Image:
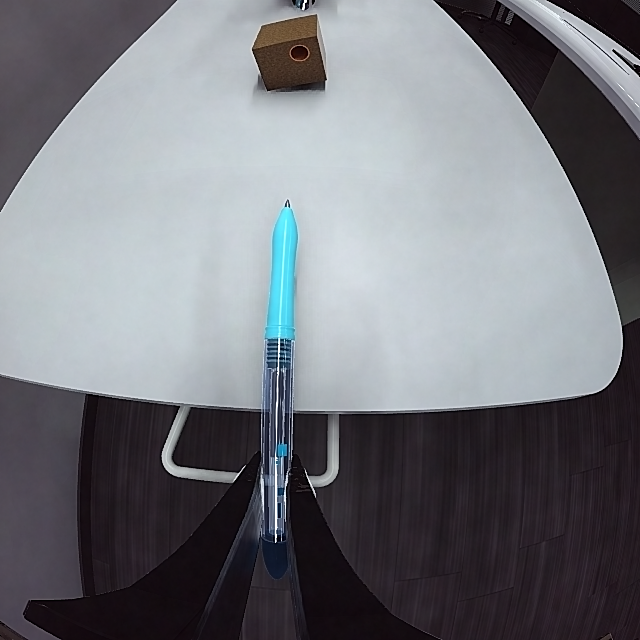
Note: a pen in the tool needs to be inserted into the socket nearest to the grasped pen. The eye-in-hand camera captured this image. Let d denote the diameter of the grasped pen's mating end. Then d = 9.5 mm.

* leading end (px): [287, 199]
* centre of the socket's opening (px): [299, 53]
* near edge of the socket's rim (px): [300, 45]
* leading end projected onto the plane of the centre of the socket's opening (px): [300, 53]
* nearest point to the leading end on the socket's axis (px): [286, 199]
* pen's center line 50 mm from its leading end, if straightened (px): [281, 320]

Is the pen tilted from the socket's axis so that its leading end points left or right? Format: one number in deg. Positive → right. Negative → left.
0.6

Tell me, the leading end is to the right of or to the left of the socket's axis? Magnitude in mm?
right, 0.5 mm

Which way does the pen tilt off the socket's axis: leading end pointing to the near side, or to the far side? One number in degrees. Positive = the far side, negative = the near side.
-7.9

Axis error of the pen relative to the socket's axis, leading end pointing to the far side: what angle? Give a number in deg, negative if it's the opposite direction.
-7.9
